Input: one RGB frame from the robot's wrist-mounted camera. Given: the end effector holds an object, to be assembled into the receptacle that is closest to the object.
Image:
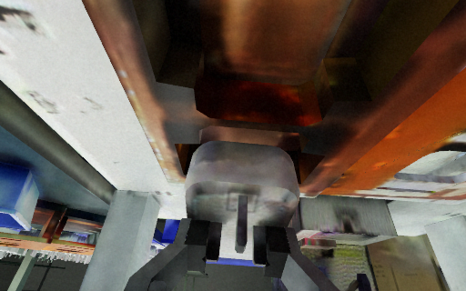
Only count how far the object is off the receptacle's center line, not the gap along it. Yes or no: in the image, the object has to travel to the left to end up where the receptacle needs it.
No

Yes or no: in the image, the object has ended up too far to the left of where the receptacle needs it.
Yes

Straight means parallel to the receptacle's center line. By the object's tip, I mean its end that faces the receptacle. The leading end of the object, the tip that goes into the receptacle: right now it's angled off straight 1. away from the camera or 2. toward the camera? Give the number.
1

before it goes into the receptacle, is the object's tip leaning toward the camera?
no
